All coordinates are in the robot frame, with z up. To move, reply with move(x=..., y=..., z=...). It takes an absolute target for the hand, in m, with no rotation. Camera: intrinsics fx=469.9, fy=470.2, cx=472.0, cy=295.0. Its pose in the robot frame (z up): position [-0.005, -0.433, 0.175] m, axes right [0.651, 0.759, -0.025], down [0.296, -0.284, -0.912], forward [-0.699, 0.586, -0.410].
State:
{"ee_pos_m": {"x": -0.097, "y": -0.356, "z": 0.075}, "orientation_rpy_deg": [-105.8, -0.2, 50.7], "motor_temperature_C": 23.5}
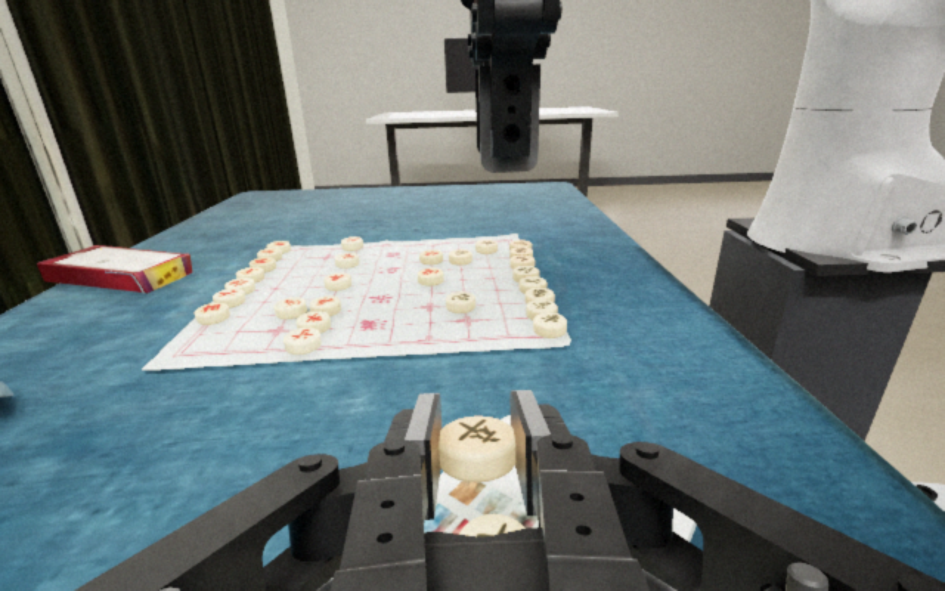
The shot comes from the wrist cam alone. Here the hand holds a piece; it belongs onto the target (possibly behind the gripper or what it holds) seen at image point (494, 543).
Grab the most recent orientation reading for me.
[-105.8, -0.2, 50.7]

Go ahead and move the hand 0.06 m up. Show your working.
Now at {"x": -0.097, "y": -0.356, "z": 0.075}
Move by {"x": 0.000, "y": 0.000, "z": 0.060}
x: -0.097 + 0.000 = -0.097
y: -0.356 + 0.000 = -0.356
z: 0.075 + 0.060 = 0.135
=> move(x=-0.097, y=-0.356, z=0.135)

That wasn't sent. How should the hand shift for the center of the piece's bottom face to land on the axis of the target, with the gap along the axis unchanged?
move(x=-0.087, y=-0.359, z=0.075)
